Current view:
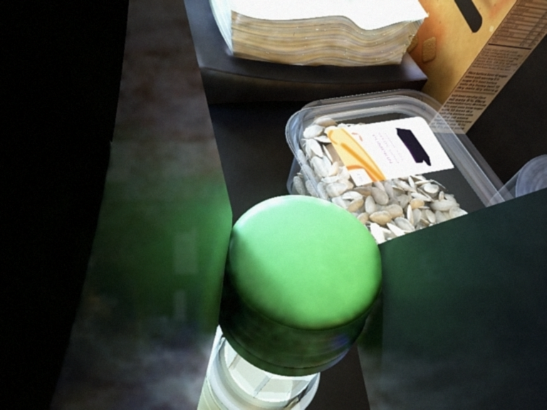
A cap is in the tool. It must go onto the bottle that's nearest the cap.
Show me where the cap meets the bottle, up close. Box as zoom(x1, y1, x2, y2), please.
zoom(150, 120, 440, 410)
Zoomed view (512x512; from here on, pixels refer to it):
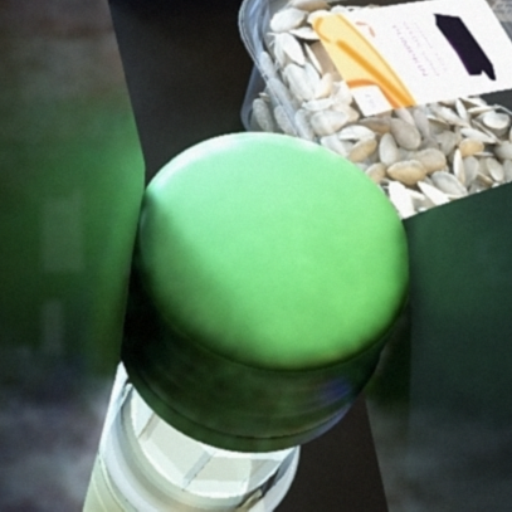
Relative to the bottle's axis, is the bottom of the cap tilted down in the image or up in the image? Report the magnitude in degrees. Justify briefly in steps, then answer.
Bottom at (244, 328)
10 mm back along its center line: (262, 277)
If it were straight, that would be at (275, 282)
The difference has a component of 3.6 px up in the image
At about 9.68 px/mm, that's 3.6 / 9.68 = 0.4 mm
Its tail end leans asin(0.4 / 10) = 2° that way, so its bottom points down in the image
Answer: 2° down
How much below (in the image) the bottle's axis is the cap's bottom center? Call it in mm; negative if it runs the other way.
1.1
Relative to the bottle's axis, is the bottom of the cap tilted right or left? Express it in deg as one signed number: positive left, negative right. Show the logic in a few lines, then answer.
Bottom at (244, 328)
10 mm back along its center line: (262, 277)
If it were straight, that would be at (275, 282)
The difference has a component of 13.1 px left
At about 10.45 px/mm, that's 13.1 / 10.45 = 1.3 mm
Its tail end leans asin(1.3 / 10) = 7° that way, so its bottom points right
Answer: -7
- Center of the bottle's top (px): (243, 372)
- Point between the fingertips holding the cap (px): (242, 249)
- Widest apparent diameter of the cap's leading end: 258 px
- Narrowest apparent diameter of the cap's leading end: 226 px
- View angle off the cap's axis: 29°
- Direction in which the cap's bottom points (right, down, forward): [-0.14, 0.61, 0.78]
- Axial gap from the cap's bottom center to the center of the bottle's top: 13.2 mm
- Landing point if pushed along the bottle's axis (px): (209, 378)
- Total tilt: 8°
